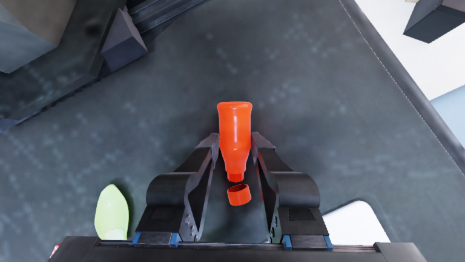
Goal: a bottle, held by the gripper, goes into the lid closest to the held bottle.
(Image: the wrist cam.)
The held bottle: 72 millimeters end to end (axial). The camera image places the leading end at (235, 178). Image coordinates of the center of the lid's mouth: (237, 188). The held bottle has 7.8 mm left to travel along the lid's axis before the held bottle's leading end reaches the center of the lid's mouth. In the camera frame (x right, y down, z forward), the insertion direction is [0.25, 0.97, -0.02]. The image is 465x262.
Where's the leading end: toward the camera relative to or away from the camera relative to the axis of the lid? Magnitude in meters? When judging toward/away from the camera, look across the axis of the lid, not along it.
Can't tell exactly from this view: probably between 0.0010 m toward and 0.0120 m away. A closer look or another angle would help.
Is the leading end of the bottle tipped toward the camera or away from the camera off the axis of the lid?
Away
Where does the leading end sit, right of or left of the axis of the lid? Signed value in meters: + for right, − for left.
0.0007
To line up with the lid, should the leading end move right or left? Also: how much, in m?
0.0007 m left
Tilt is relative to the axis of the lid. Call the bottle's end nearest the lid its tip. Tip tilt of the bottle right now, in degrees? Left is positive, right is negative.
+12°
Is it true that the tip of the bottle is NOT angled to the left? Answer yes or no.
no
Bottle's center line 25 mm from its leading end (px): (235, 153)
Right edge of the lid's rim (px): (246, 185)
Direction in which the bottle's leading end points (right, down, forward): [0.02, 0.97, 0.22]
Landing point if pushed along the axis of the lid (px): (237, 186)
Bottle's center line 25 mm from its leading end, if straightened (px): (229, 152)
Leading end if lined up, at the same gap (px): (235, 179)
